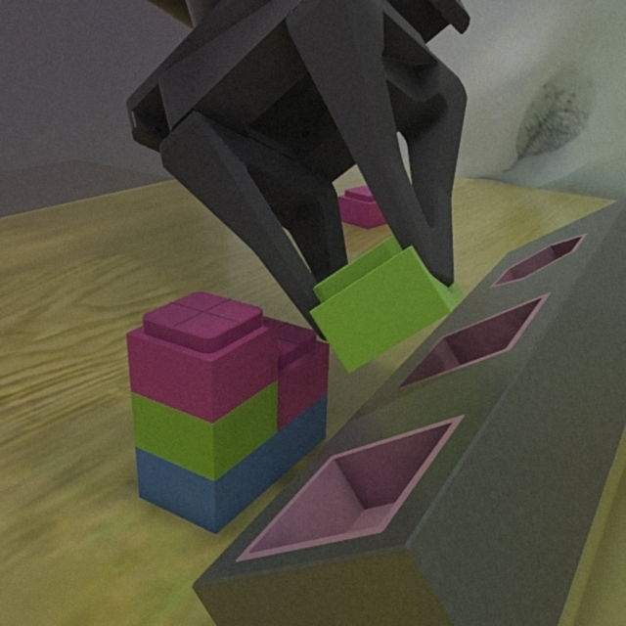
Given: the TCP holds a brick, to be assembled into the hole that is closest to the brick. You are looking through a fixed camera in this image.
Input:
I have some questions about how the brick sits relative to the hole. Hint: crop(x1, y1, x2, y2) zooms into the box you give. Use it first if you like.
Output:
crop(220, 200, 610, 590)
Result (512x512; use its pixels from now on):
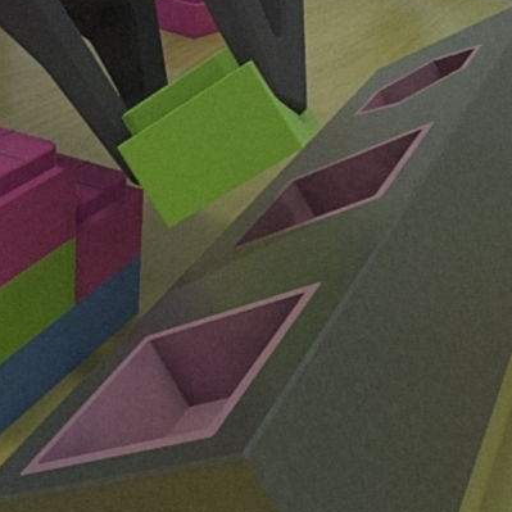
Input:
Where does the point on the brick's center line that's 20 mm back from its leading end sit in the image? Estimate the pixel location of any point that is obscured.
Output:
[197, 94]
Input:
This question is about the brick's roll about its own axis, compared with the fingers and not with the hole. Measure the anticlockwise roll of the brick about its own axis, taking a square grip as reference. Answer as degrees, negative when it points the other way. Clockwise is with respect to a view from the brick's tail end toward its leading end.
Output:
8.8
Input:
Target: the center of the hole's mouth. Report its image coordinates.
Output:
[328, 187]
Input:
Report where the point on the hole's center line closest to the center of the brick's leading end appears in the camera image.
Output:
[301, 139]
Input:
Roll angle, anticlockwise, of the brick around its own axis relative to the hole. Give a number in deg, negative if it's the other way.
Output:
19.1
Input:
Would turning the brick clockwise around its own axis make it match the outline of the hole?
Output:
yes
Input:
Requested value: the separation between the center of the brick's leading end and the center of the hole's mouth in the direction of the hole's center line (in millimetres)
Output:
12 mm
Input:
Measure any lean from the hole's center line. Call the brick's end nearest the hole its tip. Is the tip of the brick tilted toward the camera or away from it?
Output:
toward
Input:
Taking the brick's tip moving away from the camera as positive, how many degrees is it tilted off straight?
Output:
-6.1°
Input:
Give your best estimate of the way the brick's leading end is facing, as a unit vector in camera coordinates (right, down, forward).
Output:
[0.53, 0.85, -0.03]
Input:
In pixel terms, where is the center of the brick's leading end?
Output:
[248, 174]
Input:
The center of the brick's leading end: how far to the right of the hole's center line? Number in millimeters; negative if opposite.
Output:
-13
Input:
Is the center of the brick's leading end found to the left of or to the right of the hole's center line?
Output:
left
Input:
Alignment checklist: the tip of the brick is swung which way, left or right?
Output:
right
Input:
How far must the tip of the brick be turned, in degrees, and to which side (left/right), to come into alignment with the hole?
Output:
2.3 degrees, left
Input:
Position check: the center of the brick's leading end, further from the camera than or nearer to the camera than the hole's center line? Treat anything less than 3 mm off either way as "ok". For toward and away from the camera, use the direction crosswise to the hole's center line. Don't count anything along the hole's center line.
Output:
nearer
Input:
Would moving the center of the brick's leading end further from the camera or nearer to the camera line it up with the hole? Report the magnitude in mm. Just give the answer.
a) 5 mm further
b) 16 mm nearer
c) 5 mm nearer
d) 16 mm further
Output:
a
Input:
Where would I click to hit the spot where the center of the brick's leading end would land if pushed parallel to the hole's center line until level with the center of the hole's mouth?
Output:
[276, 222]
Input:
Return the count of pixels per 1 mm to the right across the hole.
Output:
4.7
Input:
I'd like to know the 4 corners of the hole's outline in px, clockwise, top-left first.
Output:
[293, 181], [423, 128], [374, 195], [232, 248]
